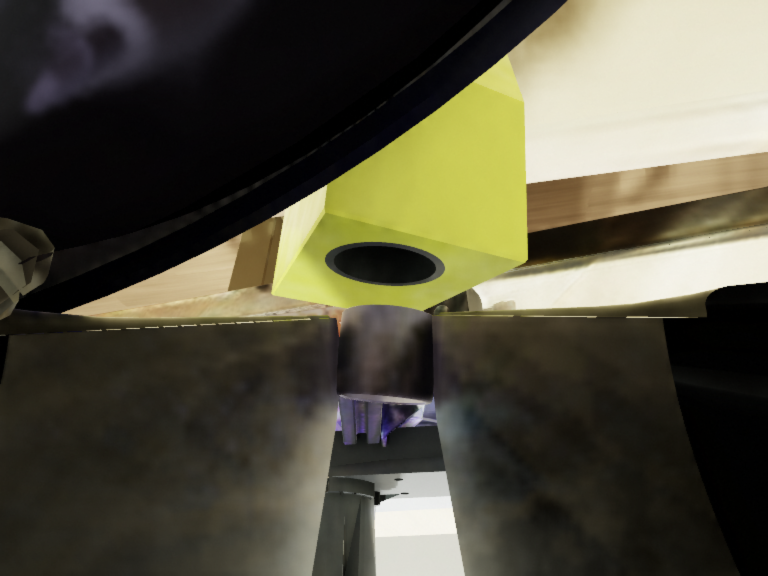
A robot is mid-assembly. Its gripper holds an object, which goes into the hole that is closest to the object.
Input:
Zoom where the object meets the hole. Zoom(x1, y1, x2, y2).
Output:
zoom(260, 160, 530, 430)
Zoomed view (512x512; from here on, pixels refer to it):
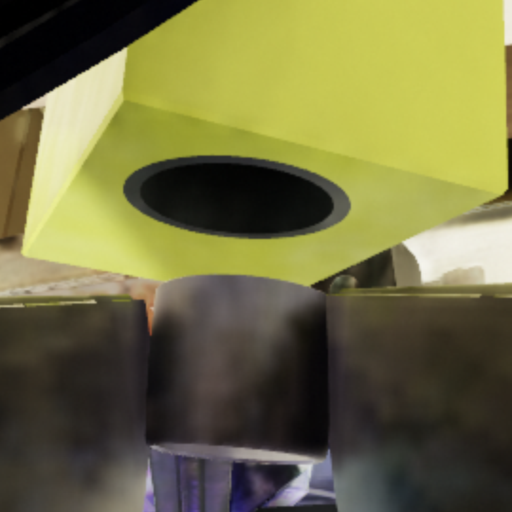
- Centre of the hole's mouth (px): x=236, y=202
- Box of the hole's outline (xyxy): [139, 162, 333, 234]
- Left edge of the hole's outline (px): x=139, y=194
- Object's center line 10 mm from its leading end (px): x=237, y=401
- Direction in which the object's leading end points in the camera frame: [0.09, -0.94, 0.32]
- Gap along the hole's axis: 8.3 mm
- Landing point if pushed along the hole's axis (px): x=252, y=221

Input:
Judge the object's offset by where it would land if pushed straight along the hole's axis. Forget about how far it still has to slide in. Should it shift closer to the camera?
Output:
Yes

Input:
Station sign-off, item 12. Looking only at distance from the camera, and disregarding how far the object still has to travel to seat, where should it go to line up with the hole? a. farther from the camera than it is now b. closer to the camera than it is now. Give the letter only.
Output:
b
